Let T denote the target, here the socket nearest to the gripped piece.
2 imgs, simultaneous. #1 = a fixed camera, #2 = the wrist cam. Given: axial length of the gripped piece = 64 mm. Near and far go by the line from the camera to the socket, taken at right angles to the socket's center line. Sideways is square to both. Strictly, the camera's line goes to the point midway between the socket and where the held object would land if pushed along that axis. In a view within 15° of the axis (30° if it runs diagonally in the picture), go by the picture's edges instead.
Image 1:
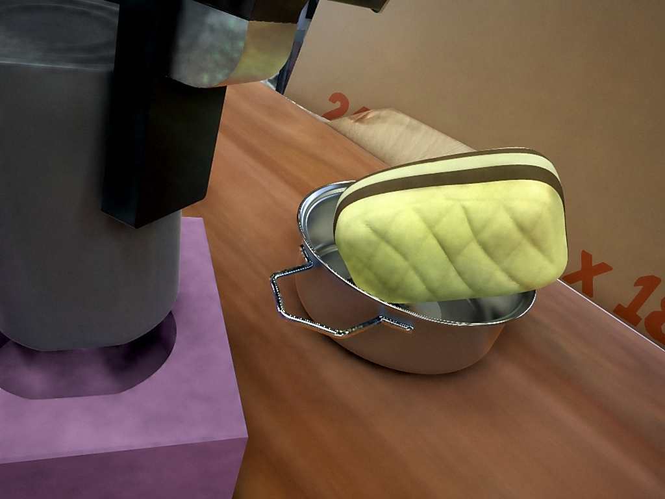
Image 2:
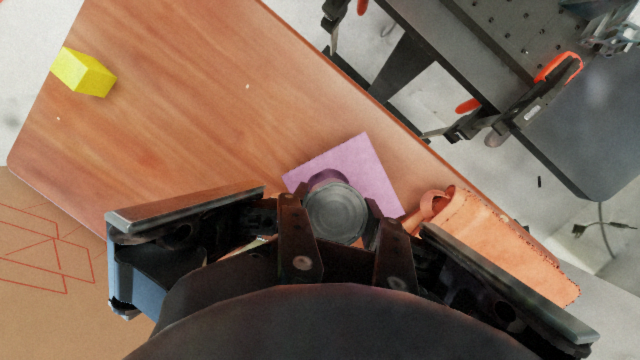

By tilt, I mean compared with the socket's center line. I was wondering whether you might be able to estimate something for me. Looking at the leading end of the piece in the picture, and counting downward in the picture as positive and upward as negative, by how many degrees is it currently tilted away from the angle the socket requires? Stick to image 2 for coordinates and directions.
+6°
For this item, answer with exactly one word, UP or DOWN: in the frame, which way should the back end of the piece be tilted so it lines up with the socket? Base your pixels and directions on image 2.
DOWN
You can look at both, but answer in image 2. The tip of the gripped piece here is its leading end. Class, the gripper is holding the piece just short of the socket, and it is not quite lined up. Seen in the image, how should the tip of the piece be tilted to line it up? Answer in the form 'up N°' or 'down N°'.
up 6°
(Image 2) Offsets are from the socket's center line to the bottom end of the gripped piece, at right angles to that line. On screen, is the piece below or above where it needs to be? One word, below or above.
below
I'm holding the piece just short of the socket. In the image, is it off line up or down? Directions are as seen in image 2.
down
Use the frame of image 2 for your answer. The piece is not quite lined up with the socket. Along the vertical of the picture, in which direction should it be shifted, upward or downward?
Upward
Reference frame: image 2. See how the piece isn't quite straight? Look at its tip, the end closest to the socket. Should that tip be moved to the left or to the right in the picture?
Right
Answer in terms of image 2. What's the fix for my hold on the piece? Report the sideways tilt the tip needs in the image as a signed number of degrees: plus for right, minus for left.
2°
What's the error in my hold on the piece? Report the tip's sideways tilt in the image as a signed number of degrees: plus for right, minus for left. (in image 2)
-2°
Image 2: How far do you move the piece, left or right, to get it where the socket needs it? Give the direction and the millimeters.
2.8 mm left
